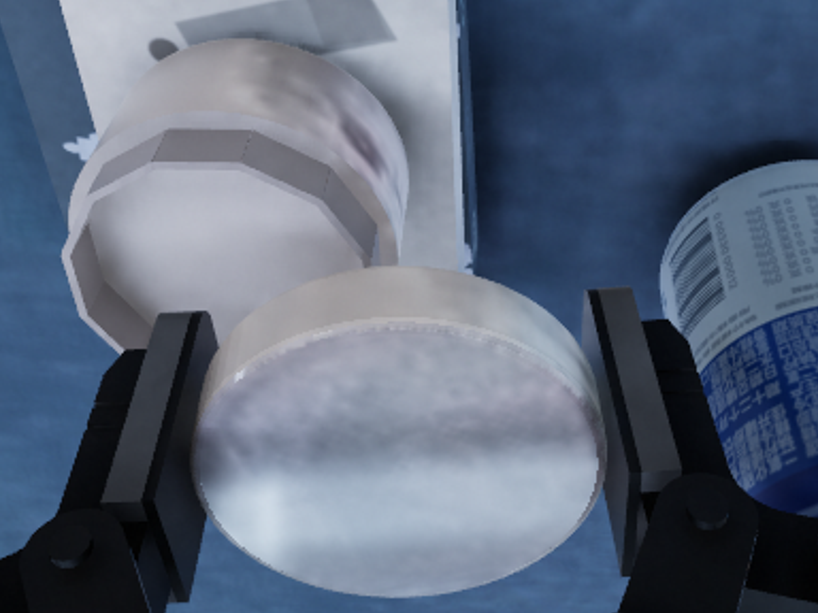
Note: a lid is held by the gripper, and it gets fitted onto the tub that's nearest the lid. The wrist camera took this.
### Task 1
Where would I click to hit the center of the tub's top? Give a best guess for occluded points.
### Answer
(221, 290)

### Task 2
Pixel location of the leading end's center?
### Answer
(401, 412)

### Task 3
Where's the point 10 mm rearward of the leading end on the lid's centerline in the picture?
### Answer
(400, 464)

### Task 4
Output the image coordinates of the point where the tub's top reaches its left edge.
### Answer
(60, 254)

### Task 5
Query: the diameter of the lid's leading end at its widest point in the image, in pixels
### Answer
394

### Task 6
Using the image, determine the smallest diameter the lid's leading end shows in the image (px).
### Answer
272

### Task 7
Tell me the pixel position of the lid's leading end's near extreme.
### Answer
(448, 264)

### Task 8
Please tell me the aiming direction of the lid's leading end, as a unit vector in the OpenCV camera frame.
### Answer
[-0.04, -0.61, 0.79]

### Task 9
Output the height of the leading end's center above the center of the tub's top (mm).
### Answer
23

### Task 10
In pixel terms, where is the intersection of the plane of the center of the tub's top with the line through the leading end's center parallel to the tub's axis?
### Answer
(414, 311)

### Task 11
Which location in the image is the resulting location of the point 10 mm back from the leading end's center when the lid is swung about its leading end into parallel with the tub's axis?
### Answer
(395, 464)

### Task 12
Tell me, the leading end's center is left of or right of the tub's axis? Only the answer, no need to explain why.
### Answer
right

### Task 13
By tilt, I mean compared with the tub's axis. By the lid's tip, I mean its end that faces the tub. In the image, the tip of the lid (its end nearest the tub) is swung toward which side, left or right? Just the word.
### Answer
left

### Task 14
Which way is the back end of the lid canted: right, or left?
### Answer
It's canted right.
